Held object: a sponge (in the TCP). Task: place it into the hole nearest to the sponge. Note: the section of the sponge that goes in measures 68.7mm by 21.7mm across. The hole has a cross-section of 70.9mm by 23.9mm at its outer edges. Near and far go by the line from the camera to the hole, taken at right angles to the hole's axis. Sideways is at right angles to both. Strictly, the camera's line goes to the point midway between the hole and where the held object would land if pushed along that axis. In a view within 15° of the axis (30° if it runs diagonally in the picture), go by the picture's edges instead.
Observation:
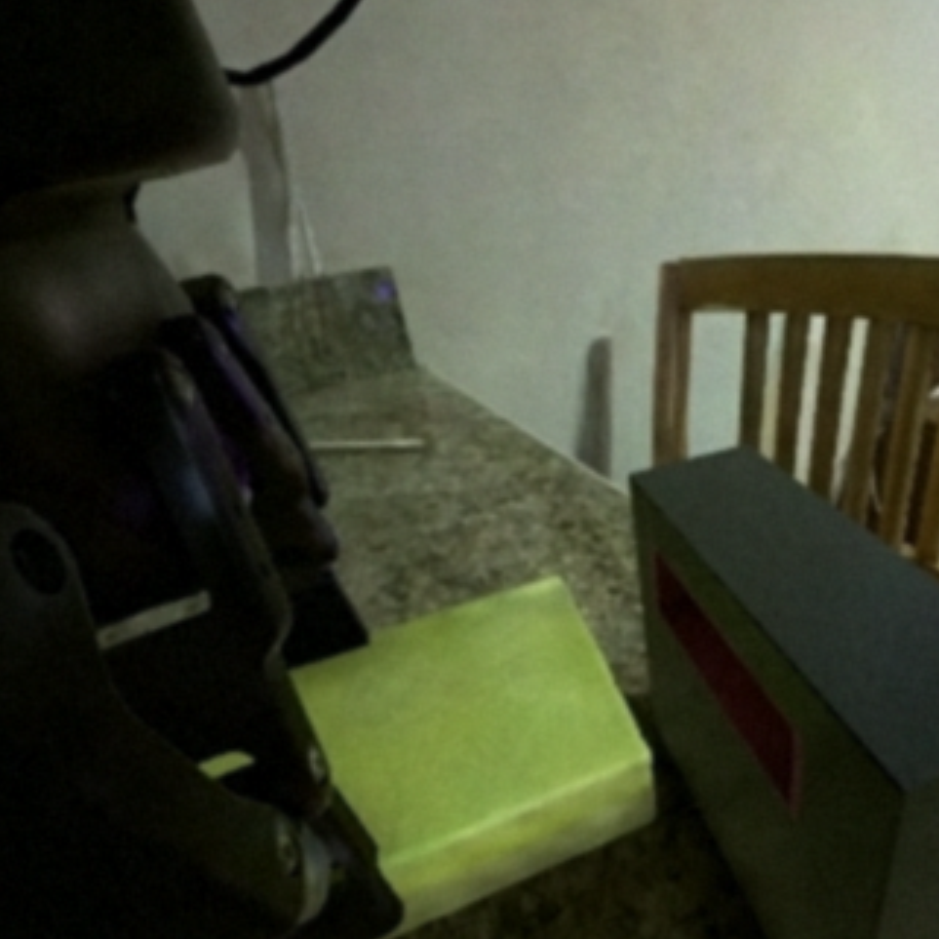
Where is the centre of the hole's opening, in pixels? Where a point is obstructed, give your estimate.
x=711, y=658
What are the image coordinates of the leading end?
x=604, y=677
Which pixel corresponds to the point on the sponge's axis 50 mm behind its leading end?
x=399, y=752
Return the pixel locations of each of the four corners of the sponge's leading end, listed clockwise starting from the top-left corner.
x=561, y=572, x=654, y=752, x=661, y=818, x=571, y=628
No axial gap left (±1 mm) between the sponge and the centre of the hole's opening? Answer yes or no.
No
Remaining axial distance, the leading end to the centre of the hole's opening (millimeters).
25.7 mm
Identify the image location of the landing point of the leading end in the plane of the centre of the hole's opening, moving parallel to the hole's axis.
x=696, y=645
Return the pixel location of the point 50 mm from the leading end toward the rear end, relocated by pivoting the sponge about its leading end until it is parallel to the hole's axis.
x=398, y=749
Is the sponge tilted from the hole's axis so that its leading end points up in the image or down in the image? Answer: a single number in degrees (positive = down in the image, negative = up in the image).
-1
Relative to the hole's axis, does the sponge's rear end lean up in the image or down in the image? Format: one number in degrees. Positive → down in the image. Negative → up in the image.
+1
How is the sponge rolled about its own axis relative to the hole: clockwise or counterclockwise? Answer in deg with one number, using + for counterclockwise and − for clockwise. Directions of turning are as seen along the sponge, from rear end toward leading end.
0
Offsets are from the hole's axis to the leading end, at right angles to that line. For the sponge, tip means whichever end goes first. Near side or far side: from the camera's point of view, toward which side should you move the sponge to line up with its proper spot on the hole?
Near side
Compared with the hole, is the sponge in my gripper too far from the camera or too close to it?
It's too far from the camera.
